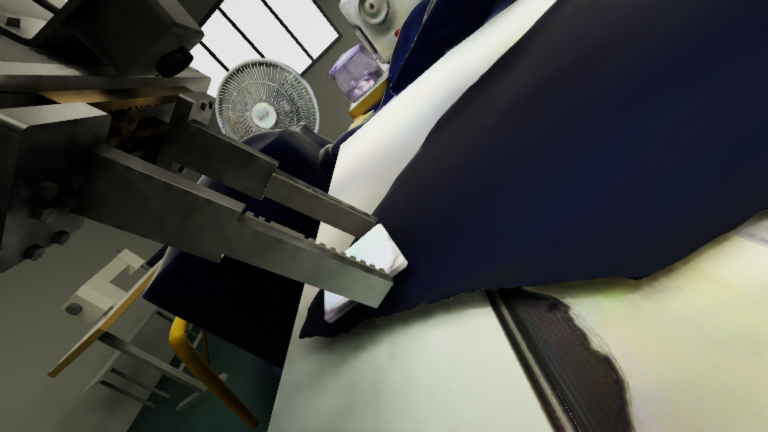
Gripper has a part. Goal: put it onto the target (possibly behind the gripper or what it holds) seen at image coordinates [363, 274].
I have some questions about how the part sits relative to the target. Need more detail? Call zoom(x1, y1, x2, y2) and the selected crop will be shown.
zoom(270, 160, 520, 410)
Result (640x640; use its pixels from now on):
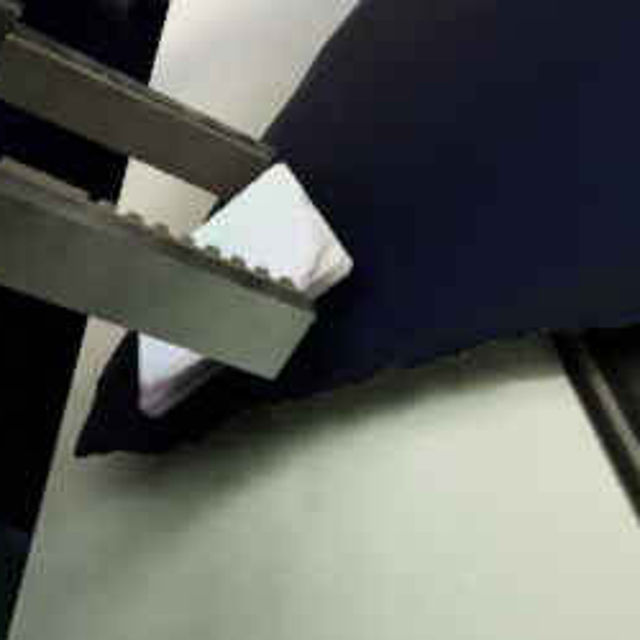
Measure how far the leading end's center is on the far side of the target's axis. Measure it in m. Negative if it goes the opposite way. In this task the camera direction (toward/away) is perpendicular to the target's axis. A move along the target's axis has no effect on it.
-0.0018
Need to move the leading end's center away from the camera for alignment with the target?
yes
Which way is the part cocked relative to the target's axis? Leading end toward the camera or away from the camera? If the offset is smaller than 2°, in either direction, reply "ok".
ok
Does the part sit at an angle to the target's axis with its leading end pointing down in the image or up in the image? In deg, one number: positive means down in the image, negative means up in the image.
0
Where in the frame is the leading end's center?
(236, 279)
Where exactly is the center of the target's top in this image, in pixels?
(238, 292)
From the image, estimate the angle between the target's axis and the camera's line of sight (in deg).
62
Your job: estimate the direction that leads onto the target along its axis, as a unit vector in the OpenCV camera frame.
[0.63, 0.67, 0.39]
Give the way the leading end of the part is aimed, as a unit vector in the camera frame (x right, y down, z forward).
[0.64, 0.66, 0.39]
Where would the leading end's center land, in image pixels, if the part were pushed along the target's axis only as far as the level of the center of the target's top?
(247, 289)
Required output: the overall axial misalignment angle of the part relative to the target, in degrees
0
